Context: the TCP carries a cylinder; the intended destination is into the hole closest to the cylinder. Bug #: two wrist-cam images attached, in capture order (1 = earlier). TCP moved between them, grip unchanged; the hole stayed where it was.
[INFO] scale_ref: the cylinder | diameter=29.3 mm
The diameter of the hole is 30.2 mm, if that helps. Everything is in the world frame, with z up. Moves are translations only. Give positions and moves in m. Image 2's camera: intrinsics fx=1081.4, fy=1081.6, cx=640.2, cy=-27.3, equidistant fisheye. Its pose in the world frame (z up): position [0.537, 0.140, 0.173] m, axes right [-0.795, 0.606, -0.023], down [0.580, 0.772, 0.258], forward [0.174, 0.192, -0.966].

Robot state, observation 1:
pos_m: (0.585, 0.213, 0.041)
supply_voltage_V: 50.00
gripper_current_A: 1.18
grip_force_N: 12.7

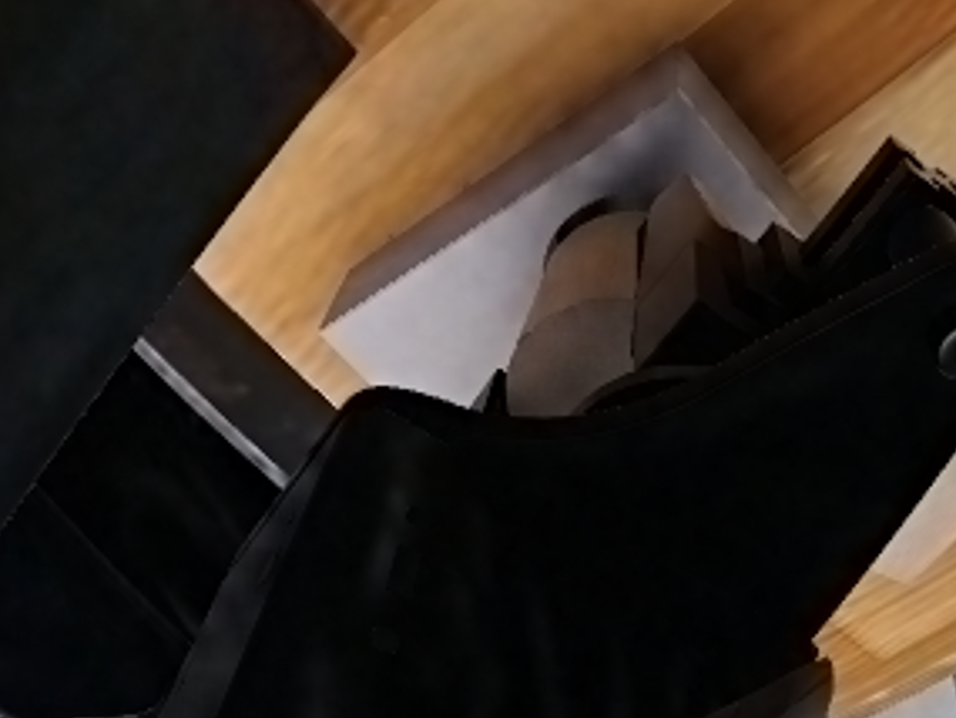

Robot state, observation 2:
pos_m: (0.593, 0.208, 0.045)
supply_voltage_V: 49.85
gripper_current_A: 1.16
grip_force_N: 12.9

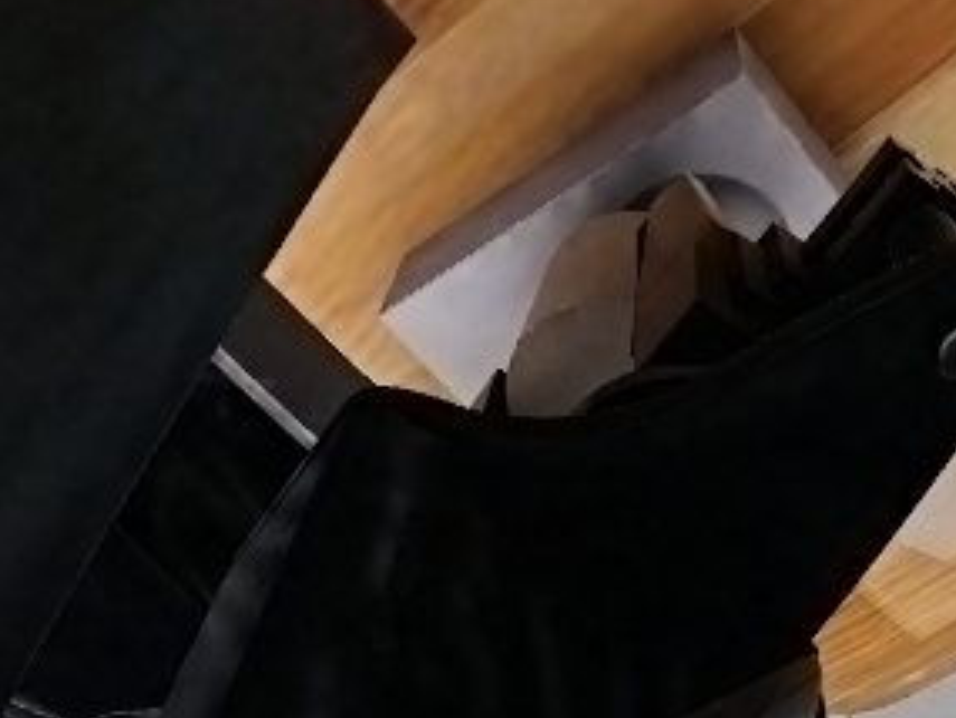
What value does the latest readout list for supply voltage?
49.85 V
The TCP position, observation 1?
(0.585, 0.213, 0.041)
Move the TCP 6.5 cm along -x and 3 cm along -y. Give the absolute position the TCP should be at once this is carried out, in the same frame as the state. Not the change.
(0.528, 0.178, 0.045)
